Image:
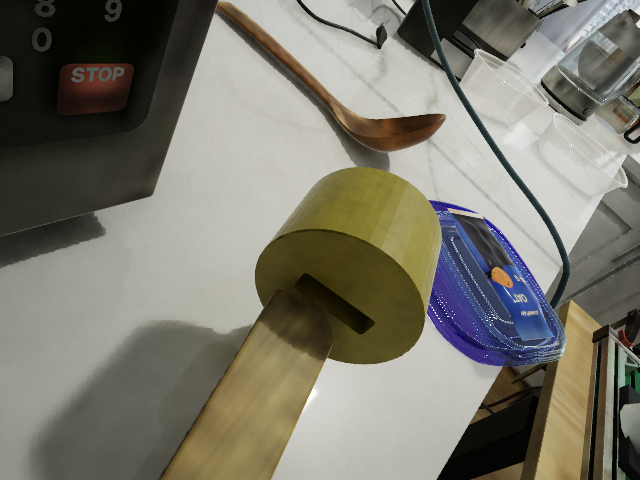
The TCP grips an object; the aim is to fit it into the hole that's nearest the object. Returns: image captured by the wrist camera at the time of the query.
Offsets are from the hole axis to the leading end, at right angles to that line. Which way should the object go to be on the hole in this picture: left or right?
right
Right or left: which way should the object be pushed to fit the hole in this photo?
It should be pushed to the right.
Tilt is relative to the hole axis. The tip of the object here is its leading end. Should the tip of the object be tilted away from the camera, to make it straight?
No
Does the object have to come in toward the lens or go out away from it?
in
